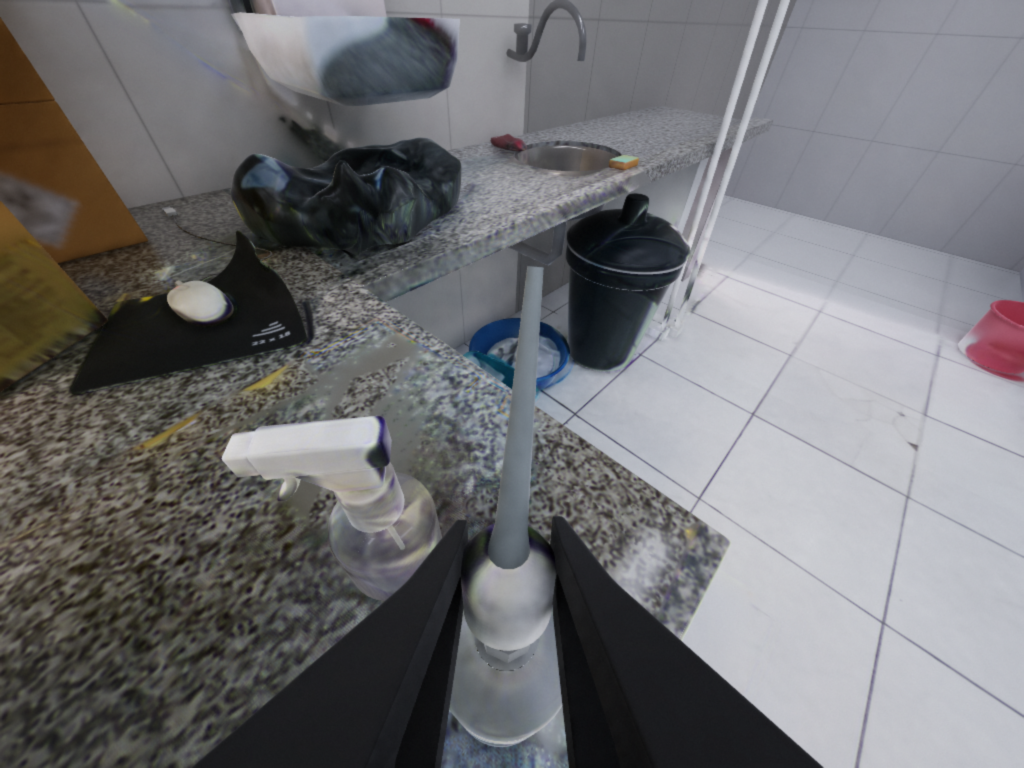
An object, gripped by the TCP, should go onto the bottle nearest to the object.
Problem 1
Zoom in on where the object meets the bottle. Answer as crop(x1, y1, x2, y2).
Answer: crop(350, 390, 680, 720)
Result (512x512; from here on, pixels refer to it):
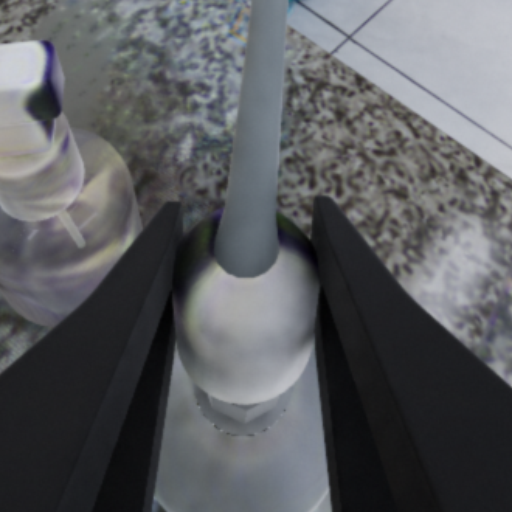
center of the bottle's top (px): (245, 353)
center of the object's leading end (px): (244, 328)
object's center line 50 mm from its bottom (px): (249, 125)
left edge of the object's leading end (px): (176, 328)
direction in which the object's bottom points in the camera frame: [-0.02, 0.86, 0.51]
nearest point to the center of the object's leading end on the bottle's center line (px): (248, 318)
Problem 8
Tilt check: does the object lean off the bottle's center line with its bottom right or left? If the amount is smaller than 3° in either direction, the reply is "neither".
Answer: neither
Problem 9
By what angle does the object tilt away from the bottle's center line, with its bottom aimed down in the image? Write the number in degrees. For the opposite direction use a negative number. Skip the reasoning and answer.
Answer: 14
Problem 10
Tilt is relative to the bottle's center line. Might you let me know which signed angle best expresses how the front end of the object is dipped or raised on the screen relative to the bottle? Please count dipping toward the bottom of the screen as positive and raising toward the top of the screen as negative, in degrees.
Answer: +14°
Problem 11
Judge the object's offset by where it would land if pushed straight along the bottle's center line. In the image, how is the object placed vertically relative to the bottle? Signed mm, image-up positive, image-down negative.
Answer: -1.6 mm
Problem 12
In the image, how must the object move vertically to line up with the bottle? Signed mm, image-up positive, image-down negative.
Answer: +1.6 mm
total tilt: 14°
